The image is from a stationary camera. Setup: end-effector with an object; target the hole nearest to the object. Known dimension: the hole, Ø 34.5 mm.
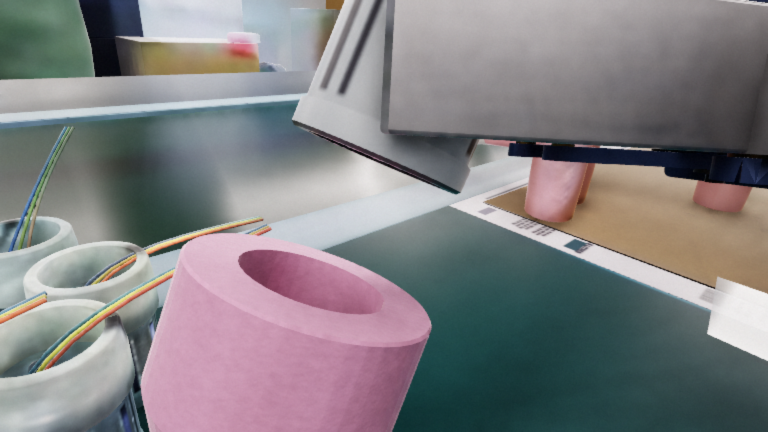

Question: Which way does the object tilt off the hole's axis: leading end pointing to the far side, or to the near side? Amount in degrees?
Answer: near side, 1°
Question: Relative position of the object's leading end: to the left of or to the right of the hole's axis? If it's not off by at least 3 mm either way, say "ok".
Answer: right
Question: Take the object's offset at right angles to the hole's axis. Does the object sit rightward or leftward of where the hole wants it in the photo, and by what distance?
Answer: Rightward, 3.9 mm
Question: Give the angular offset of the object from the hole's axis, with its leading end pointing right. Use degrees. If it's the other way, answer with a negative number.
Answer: -3
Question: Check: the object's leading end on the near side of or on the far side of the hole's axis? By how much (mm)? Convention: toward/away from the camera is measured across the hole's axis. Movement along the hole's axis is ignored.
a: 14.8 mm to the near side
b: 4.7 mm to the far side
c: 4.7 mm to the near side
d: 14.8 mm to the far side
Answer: a
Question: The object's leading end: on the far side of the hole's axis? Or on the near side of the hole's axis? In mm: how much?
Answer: near side, 14.8 mm
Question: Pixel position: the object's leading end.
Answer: (376, 160)
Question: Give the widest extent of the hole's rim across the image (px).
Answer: 153 px
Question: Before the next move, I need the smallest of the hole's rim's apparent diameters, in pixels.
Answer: 46 px
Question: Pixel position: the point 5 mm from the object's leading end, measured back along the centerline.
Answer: (386, 135)
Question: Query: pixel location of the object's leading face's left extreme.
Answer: (291, 123)
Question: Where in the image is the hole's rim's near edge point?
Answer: (303, 303)
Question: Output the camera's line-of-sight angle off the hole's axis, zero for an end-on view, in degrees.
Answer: 73°
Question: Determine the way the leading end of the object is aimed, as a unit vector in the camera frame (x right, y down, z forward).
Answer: [-0.39, 0.92, 0.09]
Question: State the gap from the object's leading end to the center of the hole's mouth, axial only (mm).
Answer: 30.1 mm
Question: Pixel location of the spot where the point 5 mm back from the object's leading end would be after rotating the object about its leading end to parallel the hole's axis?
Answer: (385, 134)
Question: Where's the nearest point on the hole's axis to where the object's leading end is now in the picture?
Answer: (358, 153)
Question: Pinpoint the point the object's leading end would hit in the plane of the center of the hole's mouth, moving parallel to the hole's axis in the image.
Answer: (324, 305)
